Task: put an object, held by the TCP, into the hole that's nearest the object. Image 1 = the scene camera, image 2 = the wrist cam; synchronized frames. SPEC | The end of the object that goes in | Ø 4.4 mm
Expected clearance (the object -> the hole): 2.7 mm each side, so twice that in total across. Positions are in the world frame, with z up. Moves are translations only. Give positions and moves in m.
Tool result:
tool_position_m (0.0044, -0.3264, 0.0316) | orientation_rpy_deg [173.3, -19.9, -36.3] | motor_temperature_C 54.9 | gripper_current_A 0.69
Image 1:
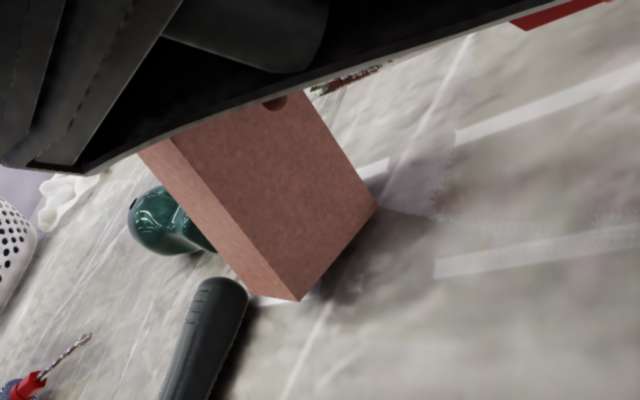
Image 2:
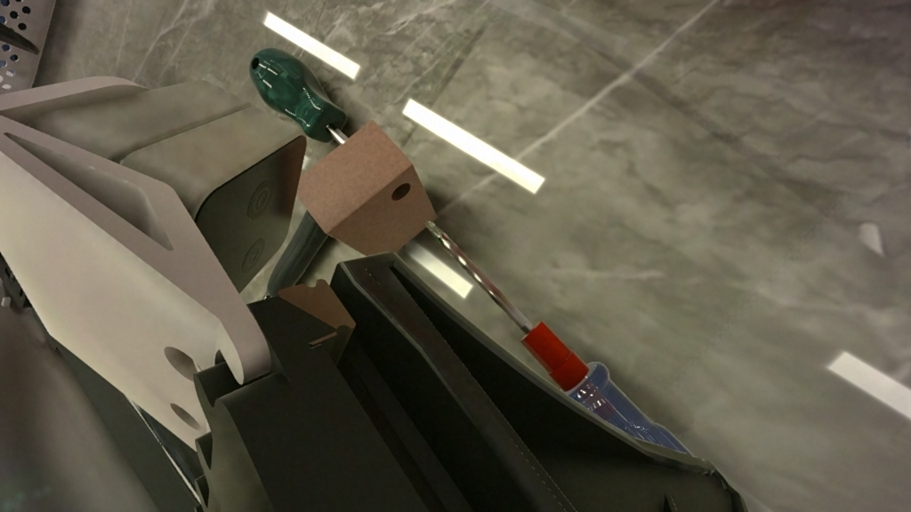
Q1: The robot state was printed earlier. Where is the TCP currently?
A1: (0.0044, -0.3264, 0.0316)
